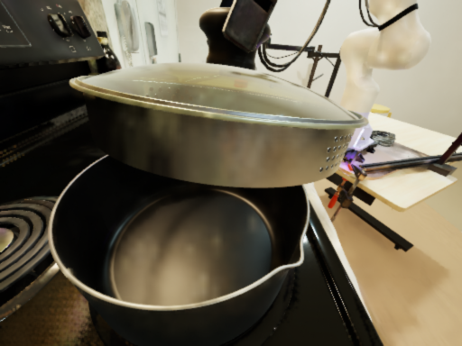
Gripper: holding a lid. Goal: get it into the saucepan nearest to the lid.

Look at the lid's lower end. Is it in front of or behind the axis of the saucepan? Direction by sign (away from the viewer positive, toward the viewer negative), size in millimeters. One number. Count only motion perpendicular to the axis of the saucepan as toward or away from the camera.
+22.7

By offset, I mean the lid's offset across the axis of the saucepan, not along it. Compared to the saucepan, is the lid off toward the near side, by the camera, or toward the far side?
Toward the far side, 22.7 mm.

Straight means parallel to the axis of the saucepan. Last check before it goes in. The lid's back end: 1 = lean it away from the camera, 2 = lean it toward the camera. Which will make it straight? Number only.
2

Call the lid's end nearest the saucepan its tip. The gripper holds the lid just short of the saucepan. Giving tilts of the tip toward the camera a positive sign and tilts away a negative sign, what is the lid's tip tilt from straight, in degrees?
+8°

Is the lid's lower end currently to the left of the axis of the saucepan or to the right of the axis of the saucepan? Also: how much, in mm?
Right, 26.8 mm

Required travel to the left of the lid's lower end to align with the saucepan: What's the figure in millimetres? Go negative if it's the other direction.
+26.8
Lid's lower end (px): (223, 131)
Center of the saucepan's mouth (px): (194, 179)
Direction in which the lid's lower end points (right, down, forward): [-0.13, 0.89, 0.44]
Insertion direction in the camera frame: [-0.07, 0.82, 0.57]
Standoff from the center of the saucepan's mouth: 38.5 mm
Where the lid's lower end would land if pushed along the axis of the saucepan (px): (221, 166)
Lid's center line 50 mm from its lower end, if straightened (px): (226, 69)
